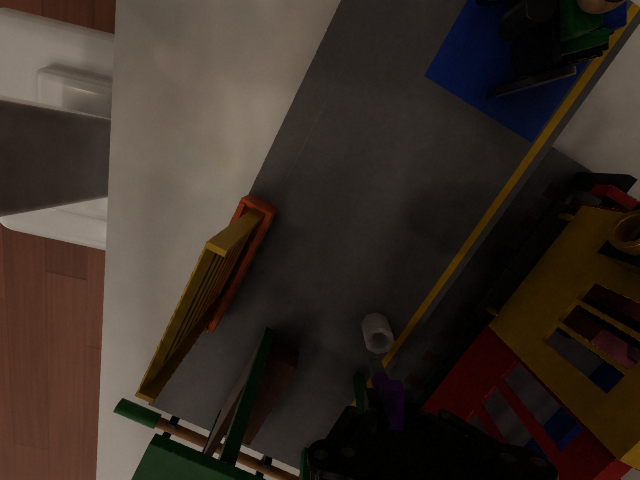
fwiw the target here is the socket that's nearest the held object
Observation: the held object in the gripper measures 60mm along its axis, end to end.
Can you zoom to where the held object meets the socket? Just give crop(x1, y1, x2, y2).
crop(310, 320, 410, 420)
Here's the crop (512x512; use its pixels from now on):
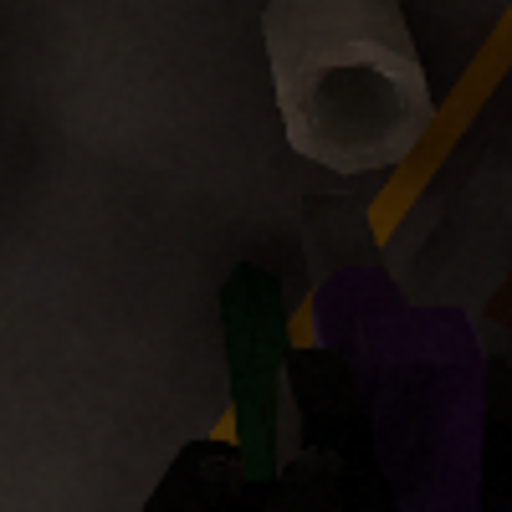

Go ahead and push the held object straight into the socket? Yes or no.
No. Tilt the held object's rear end 3° to the left and 7° further from the camera, pivoting on its leading end. Shift the held object 8.0 mm to the right and 3.2 mm nearer to the camera. Then push it straight in.

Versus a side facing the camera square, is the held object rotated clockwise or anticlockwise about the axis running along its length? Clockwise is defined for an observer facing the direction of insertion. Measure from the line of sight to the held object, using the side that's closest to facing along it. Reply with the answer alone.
Clockwise

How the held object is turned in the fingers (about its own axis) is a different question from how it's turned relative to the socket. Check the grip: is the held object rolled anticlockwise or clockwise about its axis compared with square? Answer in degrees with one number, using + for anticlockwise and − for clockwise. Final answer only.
2

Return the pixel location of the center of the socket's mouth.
[356, 109]

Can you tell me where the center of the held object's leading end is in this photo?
[327, 209]

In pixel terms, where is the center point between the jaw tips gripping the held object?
[389, 435]

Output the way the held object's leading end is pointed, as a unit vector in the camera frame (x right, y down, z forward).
[0.01, -0.14, 0.99]

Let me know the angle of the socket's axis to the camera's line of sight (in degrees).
35

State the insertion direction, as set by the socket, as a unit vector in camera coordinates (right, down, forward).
[0.02, -0.26, 0.96]

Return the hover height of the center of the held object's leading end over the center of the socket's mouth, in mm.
16.6

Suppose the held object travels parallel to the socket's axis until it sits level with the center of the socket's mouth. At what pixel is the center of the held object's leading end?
[310, 138]

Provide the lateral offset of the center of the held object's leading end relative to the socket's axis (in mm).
8.6
